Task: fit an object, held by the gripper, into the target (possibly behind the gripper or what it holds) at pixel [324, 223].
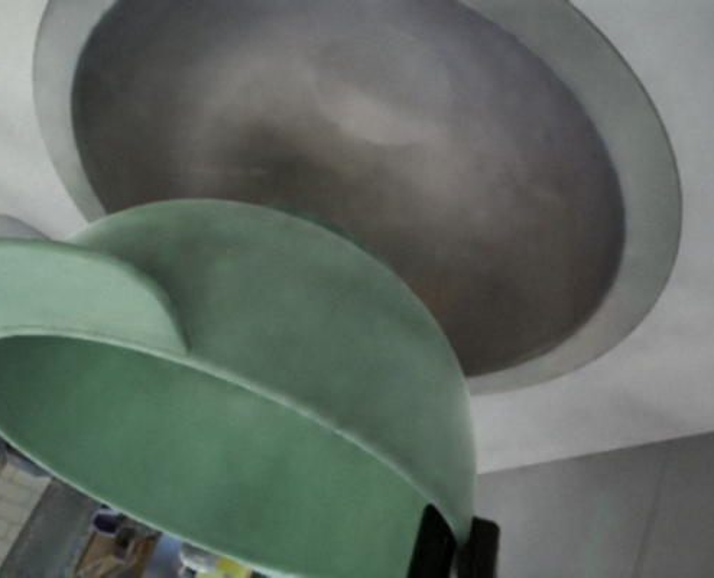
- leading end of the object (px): (285, 293)
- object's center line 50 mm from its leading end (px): (214, 462)
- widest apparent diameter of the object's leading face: 271 px
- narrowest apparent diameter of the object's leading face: 147 px
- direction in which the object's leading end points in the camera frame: [0.31, -0.78, 0.55]
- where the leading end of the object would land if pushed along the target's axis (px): (302, 254)
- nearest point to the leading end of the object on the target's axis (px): (307, 263)
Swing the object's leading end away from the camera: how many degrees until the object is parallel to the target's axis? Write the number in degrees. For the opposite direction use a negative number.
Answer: 1
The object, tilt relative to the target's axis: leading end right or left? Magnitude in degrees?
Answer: left, 1°
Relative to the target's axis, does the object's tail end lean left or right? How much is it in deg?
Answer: right, 1°
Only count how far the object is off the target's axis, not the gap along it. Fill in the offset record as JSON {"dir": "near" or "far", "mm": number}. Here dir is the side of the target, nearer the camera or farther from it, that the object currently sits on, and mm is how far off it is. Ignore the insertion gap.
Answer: {"dir": "far", "mm": 16.4}
